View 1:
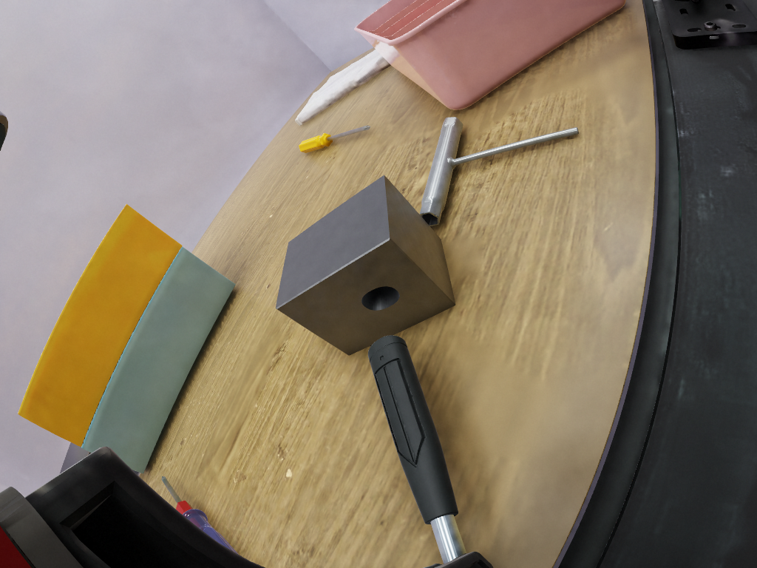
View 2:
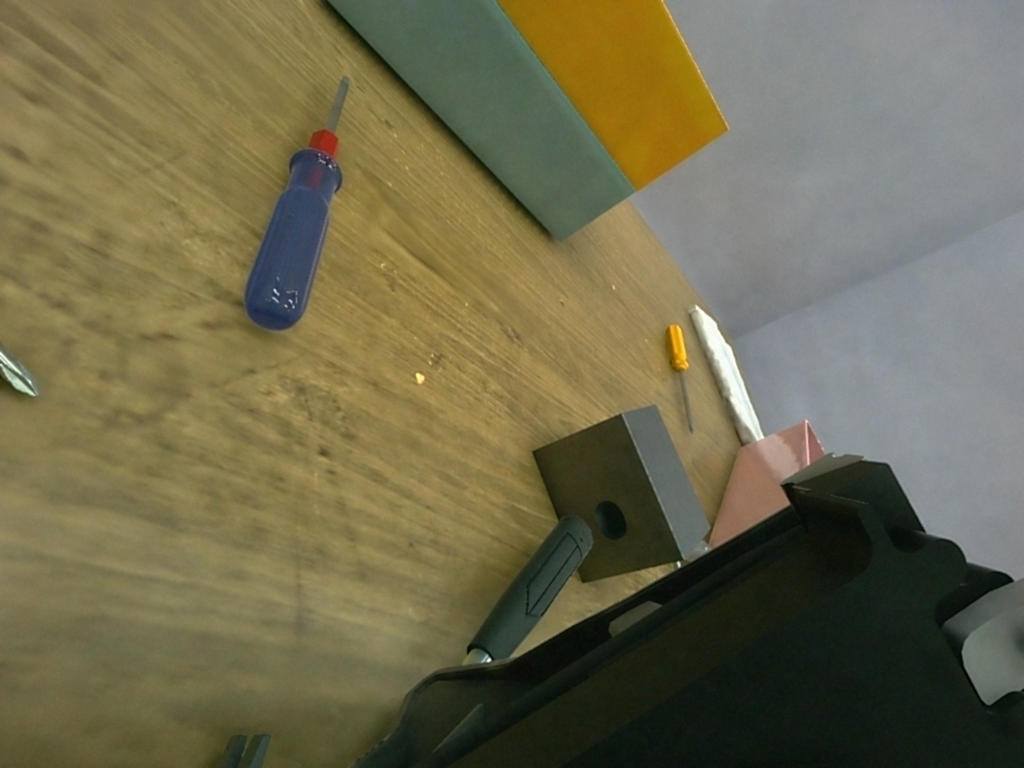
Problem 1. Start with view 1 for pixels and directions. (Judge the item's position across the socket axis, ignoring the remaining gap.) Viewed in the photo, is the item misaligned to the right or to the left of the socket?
Right
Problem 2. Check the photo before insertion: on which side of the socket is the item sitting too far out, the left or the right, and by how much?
The right, 1.3 mm
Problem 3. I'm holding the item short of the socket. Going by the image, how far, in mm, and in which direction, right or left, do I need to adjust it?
1.3 mm, left
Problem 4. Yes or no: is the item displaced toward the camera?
No
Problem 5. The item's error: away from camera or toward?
Away from the camera.
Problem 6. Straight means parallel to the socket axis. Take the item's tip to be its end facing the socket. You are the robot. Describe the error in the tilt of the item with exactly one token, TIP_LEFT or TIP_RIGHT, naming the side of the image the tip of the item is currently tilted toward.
TIP_LEFT
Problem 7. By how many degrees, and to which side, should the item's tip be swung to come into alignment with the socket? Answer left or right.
11 degrees, right
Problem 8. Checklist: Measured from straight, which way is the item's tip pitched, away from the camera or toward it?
The tip is pitched 6° away from the camera.
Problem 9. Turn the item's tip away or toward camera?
toward
